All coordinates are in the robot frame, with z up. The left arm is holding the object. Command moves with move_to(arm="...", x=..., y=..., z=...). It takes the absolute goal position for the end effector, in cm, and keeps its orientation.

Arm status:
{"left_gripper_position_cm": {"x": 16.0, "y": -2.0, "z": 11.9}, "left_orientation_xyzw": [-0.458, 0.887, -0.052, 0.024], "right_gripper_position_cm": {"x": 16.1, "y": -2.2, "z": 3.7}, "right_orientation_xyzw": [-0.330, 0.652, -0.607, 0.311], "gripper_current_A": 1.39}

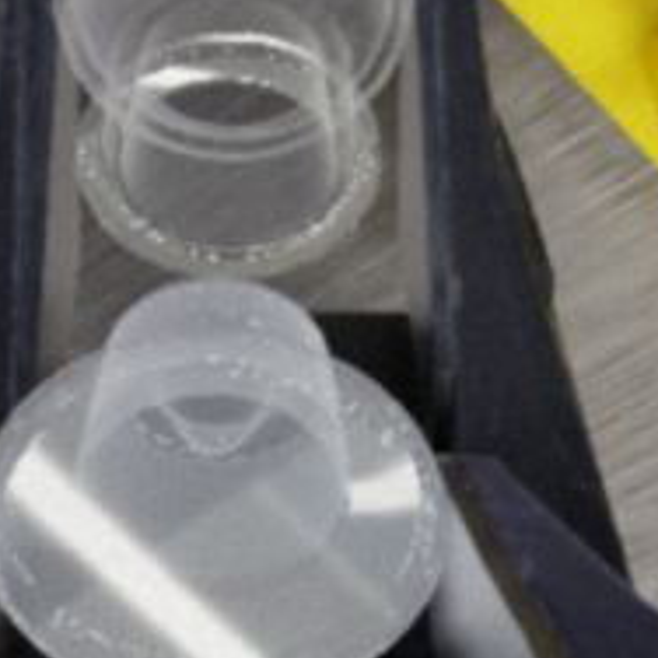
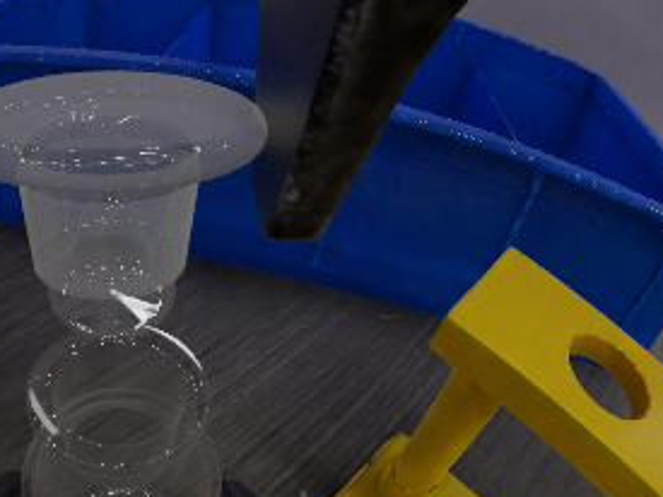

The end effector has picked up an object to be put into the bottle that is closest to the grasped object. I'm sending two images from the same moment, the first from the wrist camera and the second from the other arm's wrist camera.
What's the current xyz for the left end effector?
{"x": 16.0, "y": -2.0, "z": 11.9}

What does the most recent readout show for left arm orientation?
[-0.458, 0.887, -0.052, 0.024]

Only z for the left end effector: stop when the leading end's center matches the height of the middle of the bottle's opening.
move_to(arm="left", x=16.0, y=-2.0, z=9.0)

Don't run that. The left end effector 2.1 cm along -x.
move_to(arm="left", x=13.9, y=-2.0, z=11.9)
